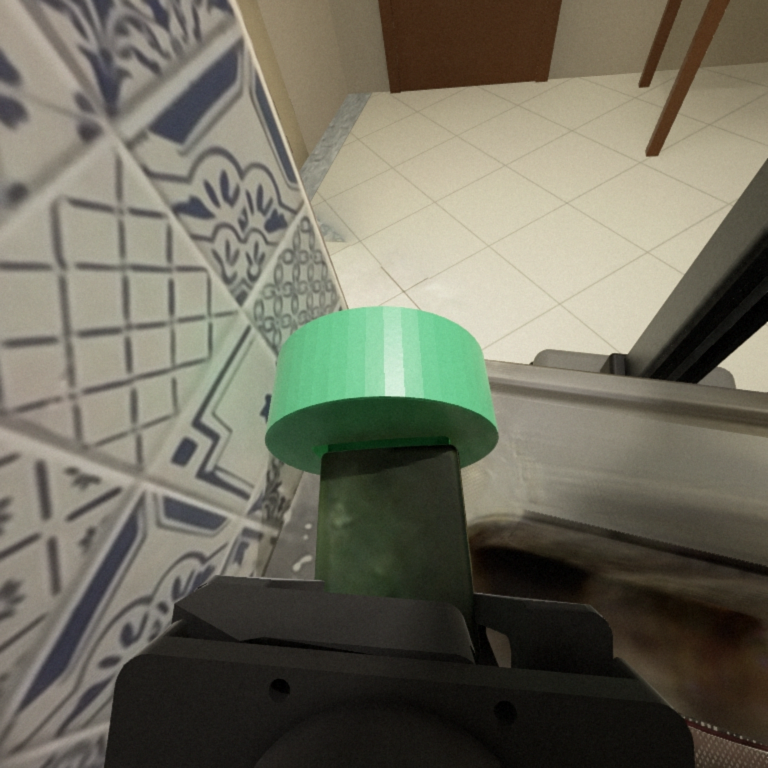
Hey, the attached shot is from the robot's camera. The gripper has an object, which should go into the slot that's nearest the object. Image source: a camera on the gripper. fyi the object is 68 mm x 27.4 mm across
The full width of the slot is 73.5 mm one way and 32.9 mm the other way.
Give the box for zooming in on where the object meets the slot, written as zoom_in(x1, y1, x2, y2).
zoom_in(250, 370, 550, 670)
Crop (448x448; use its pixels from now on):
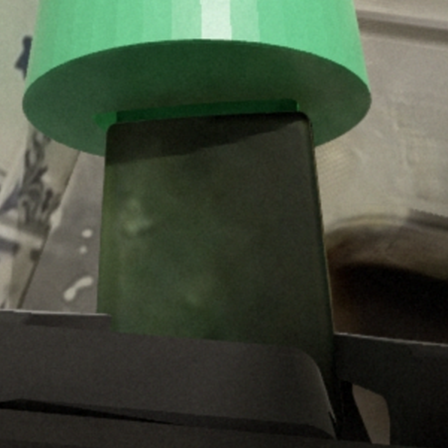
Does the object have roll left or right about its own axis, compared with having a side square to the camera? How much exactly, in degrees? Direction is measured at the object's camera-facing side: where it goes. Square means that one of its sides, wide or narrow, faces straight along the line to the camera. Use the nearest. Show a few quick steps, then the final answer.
Across its leading end, its midline runs from (116, 129) to (306, 116)
Square to the camera, that would run from (113, 125) to (305, 120)
So it's rolled about 8° left
Answer: Left, 8 degrees
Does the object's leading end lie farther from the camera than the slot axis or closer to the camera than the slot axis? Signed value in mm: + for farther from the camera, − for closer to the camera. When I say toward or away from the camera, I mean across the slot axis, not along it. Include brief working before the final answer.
Leading end at (209, 123), slot at (197, 120)
Gap along the axis ≈ 4.8 mm
Pushed straight in, it lands at (209, 109)
Its miss has a component of 10.7 px closer to the camera
Scale that way ≈ 0.99 px/mm
Offset = 10.7 / 0.99 = 10.8 mm
Answer: -10.8
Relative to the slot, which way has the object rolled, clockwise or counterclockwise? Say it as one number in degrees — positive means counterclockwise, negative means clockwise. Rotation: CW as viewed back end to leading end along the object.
-1
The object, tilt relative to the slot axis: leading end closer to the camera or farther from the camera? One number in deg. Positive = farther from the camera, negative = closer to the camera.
-4
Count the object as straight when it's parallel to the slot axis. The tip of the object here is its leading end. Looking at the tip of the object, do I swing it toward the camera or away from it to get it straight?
Away
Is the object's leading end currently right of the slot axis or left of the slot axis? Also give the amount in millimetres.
Right, 4.2 mm
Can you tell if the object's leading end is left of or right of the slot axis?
Right
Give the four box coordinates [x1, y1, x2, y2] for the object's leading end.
[104, 105, 307, 138]
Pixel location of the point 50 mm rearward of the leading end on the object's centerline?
(214, 285)
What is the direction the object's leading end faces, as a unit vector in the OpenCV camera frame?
[-0.02, -0.90, 0.44]
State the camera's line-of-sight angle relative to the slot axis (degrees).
70 degrees
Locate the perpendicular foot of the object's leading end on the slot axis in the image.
(197, 133)
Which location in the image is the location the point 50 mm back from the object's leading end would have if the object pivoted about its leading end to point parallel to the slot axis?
(213, 285)
